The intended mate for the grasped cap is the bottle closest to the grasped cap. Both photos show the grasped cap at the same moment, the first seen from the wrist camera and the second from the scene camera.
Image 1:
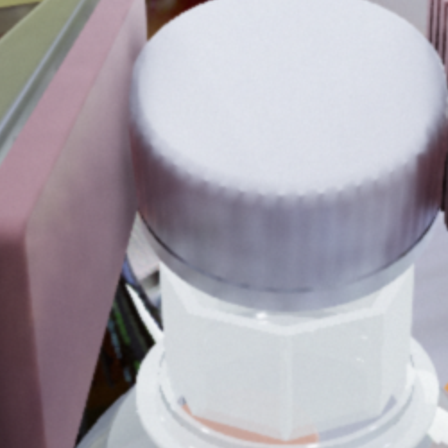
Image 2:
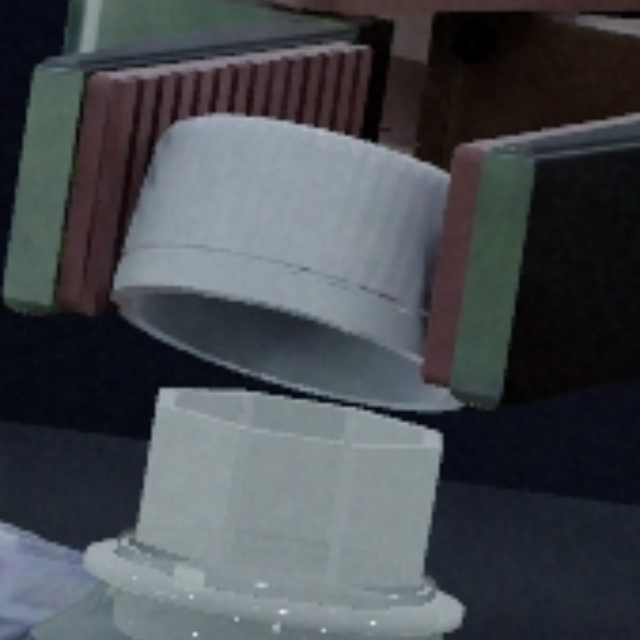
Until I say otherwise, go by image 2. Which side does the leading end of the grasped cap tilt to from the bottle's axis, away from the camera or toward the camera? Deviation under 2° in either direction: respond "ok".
Toward
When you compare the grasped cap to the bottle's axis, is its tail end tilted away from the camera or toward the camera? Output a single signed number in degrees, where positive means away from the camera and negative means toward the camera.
19.0
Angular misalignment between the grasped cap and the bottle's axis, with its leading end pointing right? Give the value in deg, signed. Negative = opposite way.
-7.1
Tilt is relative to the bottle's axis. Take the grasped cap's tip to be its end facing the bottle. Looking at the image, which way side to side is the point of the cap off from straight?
Left
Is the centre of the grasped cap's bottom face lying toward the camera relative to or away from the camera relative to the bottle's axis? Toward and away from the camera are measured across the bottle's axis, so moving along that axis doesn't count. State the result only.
Toward
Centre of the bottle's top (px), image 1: (286, 263)
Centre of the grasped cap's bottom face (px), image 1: (288, 190)
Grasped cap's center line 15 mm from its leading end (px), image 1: (288, 75)
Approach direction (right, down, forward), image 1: [0.00, 0.92, 0.38]
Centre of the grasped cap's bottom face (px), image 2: (289, 348)
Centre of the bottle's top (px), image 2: (299, 418)
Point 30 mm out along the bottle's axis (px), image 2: (356, 58)
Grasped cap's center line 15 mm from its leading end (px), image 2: (339, 176)
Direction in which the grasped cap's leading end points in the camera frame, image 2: [-0.28, 0.93, -0.25]
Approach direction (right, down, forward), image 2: [-0.15, 0.99, 0.07]
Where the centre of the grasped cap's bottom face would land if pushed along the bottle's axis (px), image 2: (277, 421)
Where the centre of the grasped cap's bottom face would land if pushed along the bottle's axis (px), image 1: (288, 243)
